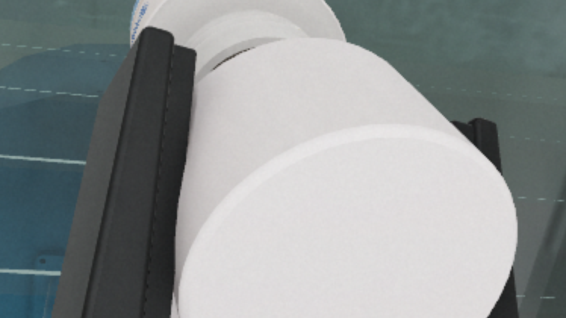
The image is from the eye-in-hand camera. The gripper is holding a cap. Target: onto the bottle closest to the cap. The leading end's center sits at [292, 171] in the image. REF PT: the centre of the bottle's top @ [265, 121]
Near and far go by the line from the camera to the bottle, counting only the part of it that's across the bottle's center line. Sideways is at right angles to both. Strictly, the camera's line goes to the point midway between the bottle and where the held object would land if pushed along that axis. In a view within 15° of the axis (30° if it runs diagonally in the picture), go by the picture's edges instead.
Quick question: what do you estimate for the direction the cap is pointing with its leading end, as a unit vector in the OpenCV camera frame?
[-0.23, -0.50, 0.84]
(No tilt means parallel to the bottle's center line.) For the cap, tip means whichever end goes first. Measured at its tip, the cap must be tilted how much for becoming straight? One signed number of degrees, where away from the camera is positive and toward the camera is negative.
+9°
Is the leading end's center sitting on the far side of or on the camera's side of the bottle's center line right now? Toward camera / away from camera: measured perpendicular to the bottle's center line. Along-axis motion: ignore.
Far side
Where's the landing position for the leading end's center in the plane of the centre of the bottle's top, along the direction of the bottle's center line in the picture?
[279, 147]
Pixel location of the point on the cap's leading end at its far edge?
[342, 263]
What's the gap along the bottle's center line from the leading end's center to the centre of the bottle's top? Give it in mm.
10 mm
